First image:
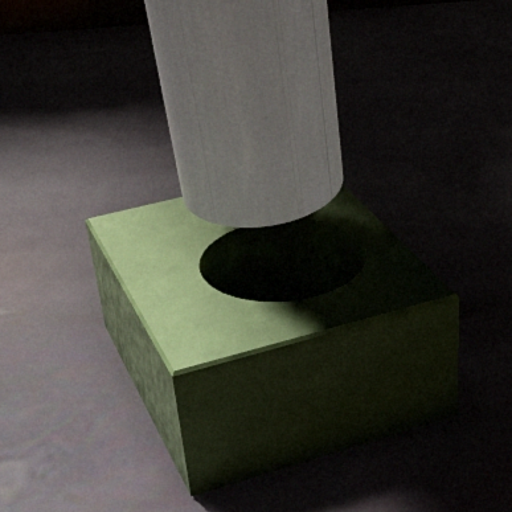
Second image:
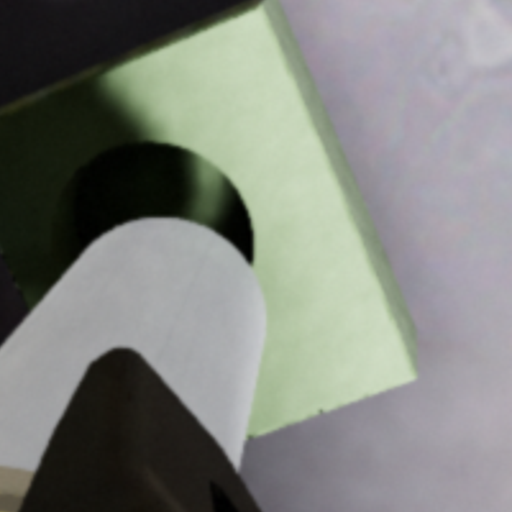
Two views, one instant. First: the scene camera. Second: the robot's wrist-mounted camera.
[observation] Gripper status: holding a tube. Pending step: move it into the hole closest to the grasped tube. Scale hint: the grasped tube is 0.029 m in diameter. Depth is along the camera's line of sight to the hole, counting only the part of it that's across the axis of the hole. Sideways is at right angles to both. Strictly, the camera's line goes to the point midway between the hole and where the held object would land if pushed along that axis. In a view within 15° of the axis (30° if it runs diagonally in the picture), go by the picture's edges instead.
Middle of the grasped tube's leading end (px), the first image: [262, 184]
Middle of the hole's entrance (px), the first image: [282, 257]
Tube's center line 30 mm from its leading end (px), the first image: [239, 23]
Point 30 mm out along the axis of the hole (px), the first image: [269, 97]
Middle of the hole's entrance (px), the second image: [151, 243]
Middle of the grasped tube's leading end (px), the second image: [162, 319]
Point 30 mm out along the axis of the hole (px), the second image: [114, 299]
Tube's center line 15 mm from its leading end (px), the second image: [150, 344]
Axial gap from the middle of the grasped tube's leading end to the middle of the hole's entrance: 10.6 mm
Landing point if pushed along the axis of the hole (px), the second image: [173, 298]
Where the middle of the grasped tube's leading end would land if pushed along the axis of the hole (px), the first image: [267, 236]
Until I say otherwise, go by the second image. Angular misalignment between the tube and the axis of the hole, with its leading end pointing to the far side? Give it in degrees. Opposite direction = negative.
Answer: +4.5
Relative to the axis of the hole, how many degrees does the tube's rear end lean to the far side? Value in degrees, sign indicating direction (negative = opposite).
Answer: -4.5
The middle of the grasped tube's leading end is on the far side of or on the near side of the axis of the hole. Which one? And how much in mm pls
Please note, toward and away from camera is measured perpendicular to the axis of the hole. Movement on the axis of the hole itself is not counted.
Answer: Far side, 5.7 mm
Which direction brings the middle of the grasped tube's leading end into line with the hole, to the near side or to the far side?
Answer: Near side
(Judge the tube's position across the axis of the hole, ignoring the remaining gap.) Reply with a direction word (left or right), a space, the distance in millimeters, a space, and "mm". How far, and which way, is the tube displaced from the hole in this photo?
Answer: right 6.8 mm
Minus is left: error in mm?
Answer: 6.8 mm
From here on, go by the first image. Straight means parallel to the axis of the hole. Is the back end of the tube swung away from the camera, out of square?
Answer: No
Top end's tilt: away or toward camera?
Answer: toward
